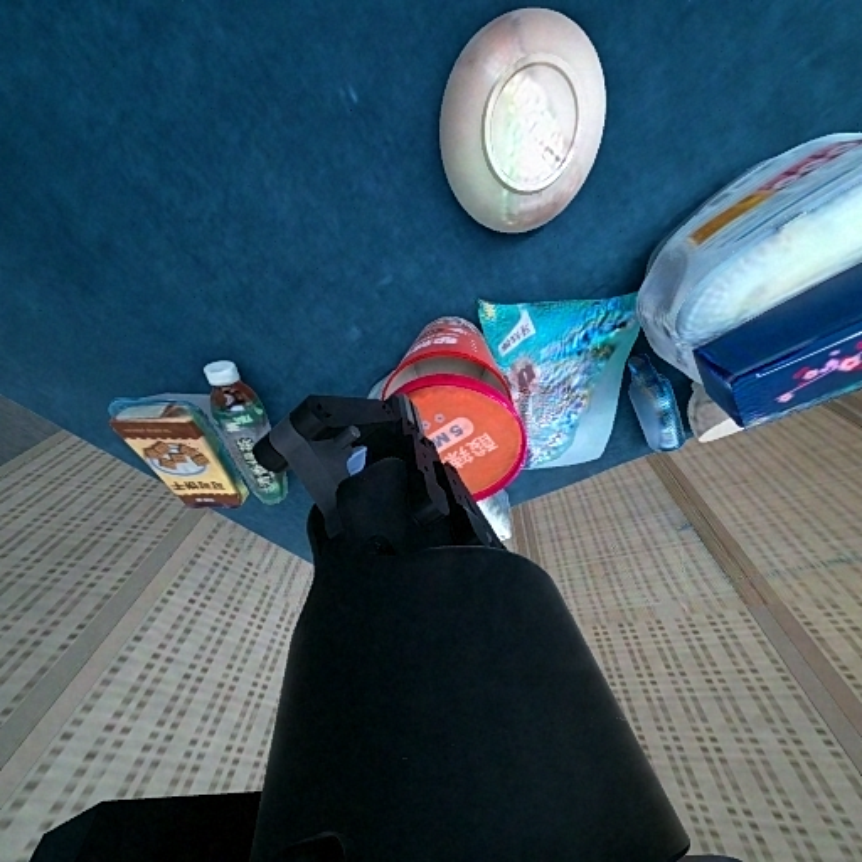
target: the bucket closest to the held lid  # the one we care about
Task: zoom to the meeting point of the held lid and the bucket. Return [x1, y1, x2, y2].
[340, 290, 610, 560]
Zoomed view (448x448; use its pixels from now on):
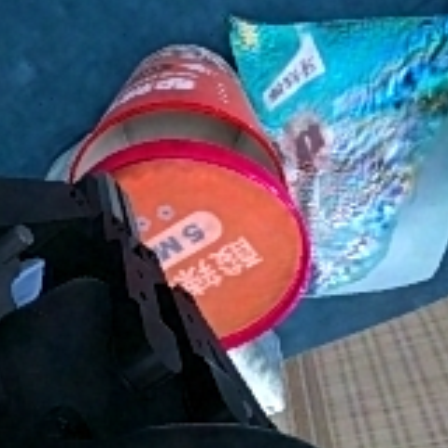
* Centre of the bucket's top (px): [175, 209]
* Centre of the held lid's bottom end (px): [178, 251]
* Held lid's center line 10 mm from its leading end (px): [180, 265]
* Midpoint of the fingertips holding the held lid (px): [95, 204]
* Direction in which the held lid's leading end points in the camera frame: [-0.05, -0.62, 0.78]
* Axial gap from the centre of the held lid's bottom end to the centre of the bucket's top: 23 mm
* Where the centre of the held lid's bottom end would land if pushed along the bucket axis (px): [180, 221]

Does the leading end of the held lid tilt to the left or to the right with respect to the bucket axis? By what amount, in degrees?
7° left

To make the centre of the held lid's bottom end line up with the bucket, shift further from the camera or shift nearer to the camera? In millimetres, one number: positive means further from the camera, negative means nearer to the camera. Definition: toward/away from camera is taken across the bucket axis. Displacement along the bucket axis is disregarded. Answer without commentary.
-8

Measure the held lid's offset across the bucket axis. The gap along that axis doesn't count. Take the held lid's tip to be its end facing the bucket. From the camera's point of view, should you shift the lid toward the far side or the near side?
The near side
